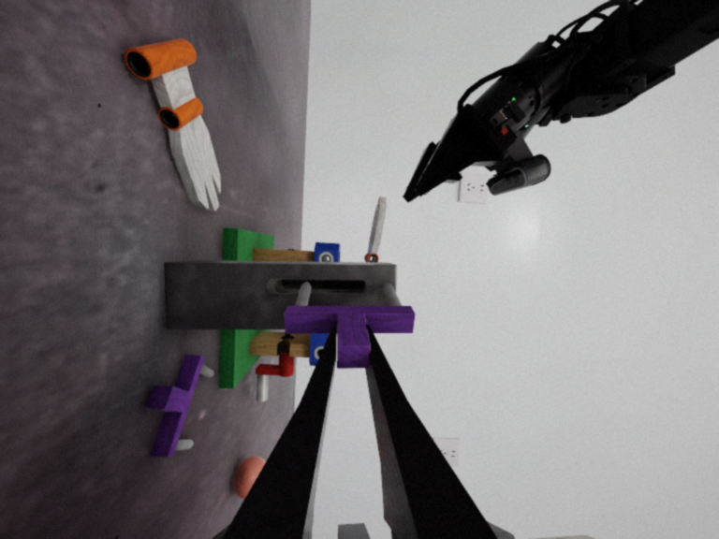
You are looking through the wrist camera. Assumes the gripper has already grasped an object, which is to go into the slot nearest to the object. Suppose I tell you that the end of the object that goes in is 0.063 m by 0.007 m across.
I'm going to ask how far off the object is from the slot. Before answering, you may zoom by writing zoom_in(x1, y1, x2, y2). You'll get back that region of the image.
zoom_in(180, 130, 460, 410)
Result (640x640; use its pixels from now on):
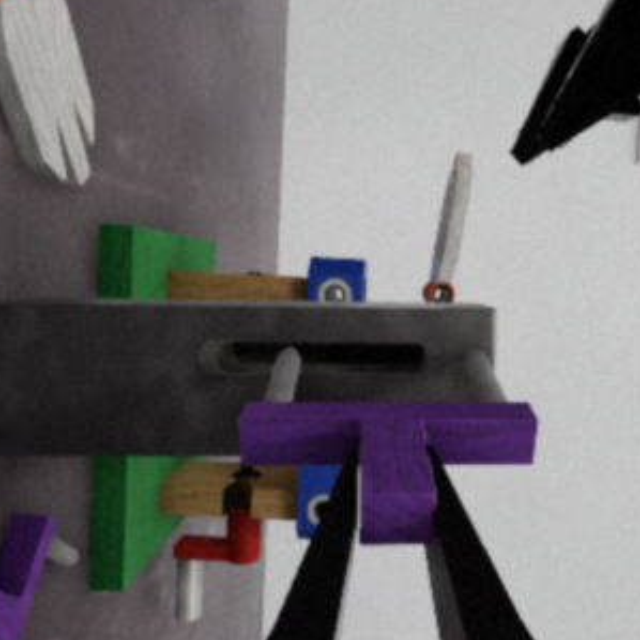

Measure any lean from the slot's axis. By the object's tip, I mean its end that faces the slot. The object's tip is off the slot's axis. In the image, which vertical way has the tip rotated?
Up

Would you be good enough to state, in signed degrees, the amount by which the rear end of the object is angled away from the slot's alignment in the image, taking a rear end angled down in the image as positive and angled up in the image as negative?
+16°

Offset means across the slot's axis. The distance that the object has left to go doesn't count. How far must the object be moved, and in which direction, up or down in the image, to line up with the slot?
2.1 mm down

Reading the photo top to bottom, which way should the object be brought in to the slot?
Toward the bottom

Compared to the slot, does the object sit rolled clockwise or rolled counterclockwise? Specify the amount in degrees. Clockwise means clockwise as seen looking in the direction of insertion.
clockwise, 1°

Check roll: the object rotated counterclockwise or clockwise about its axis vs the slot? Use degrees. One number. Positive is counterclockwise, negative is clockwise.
-1

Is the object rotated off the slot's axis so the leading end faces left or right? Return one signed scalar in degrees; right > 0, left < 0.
-2

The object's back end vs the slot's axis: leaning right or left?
right
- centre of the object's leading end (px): (383, 351)
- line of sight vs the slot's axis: 10°
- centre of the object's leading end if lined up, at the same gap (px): (321, 359)
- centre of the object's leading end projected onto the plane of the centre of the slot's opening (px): (383, 350)
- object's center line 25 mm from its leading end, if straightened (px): (382, 363)
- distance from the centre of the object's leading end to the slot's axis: 19.2 mm
